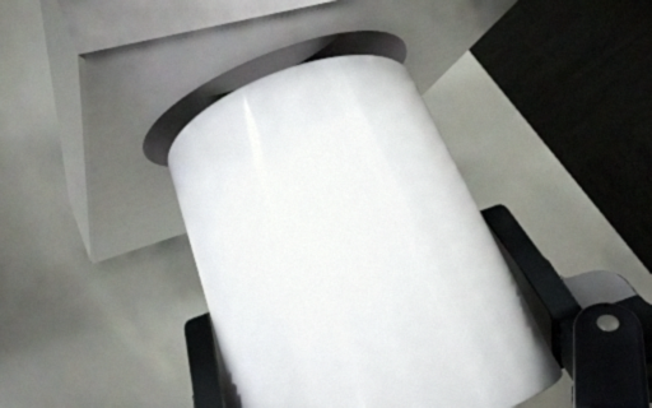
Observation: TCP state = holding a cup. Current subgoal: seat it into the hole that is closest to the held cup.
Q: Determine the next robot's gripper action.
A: Swing the cup's tail end 5° away from the viewer, pivoting on its leading end. Shift the cup 1 mm to the left and 3 mm toward the viewer. Then guide it straight in.
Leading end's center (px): [291, 125]
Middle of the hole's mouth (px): [278, 107]
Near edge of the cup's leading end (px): [270, 71]
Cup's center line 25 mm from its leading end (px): [325, 213]
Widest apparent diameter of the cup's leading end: 258 px
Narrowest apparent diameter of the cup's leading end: 98 px
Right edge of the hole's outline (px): [406, 54]
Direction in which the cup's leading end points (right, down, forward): [-0.35, -0.90, 0.25]
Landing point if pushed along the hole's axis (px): [284, 108]
